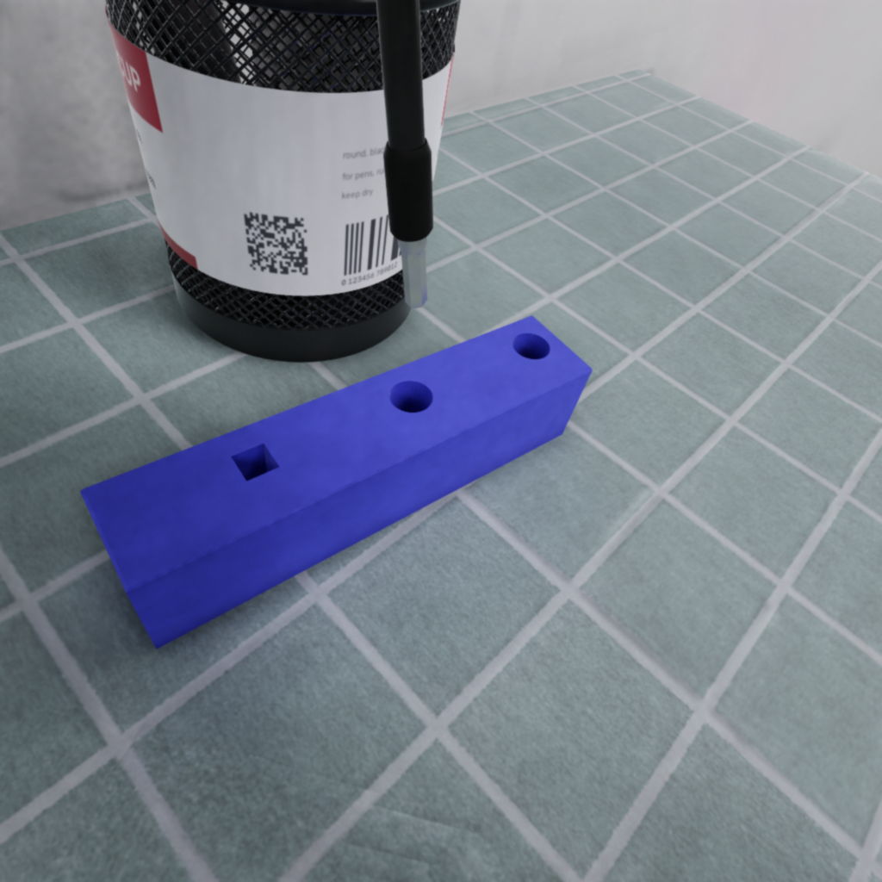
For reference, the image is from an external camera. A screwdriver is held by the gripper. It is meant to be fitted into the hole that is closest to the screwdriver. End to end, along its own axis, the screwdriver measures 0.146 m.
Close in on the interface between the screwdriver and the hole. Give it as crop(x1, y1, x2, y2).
crop(190, 90, 570, 470)
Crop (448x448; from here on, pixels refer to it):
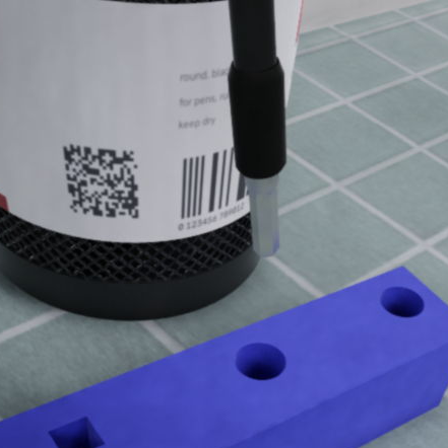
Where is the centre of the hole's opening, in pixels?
(260, 361)
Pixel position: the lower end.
(266, 252)
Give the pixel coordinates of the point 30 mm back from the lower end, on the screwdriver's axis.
(253, 73)
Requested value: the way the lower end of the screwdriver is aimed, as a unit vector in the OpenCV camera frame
[0.03, 0.65, 0.76]
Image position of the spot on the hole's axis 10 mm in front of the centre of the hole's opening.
(266, 325)
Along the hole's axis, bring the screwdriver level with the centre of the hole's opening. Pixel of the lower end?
(248, 372)
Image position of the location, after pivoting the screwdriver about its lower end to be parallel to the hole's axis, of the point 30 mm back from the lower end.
(293, 77)
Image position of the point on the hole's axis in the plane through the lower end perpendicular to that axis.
(280, 241)
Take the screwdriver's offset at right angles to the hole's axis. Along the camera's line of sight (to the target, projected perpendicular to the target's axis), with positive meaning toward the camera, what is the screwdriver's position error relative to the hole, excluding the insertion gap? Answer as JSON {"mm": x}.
{"mm": 3.7}
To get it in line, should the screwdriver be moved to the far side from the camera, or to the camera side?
To the far side from the camera, 3.7 mm.
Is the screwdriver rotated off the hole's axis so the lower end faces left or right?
Right
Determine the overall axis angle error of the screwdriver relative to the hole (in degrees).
10°
